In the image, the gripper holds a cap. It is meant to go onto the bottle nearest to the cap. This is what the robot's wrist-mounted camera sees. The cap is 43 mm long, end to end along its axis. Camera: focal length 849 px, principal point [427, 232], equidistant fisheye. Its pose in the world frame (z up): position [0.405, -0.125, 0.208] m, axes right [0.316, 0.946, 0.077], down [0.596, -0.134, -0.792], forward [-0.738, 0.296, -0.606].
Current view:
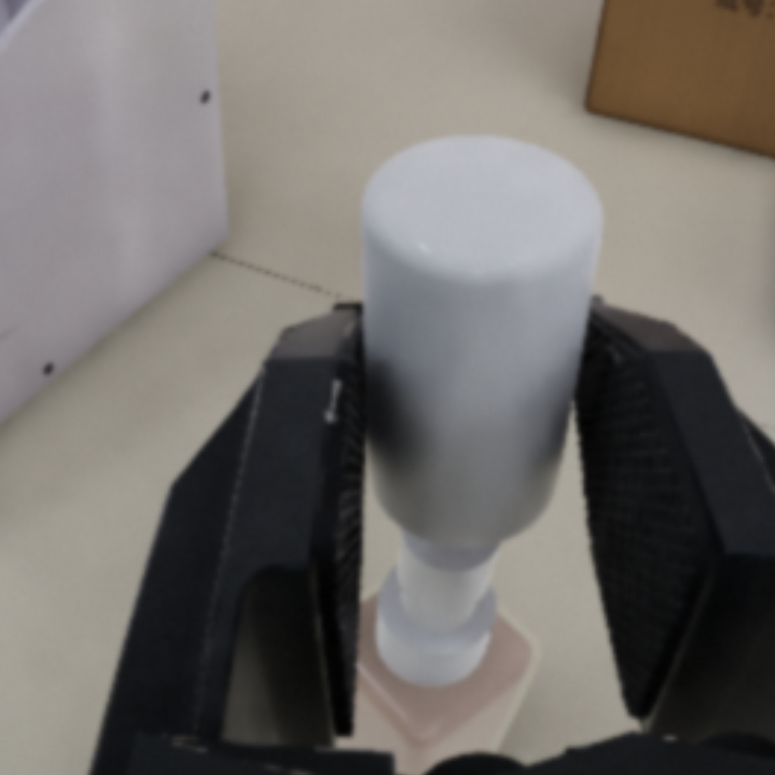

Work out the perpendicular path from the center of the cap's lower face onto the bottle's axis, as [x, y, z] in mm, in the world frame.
[-1.9, 1.0, 0.0]
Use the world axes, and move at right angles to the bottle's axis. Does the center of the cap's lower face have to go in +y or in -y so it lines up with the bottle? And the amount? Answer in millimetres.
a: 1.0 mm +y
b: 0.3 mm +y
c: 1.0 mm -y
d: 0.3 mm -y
a
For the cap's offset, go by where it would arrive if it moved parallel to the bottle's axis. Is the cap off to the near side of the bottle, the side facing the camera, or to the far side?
near
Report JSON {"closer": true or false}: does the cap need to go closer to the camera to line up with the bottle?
{"closer": false}
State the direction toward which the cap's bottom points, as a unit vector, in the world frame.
[0.03, 0.05, -1.00]
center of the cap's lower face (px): [463, 470]
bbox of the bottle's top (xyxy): [401, 485, 502, 569]
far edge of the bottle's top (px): [459, 486]
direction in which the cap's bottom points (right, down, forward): [-0.02, 0.80, 0.59]
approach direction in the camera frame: [-0.08, 0.79, 0.61]
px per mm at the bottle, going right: 7.0
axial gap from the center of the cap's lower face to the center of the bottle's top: 16.4 mm
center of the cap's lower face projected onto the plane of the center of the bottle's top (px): [450, 538]
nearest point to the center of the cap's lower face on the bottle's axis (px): [465, 457]
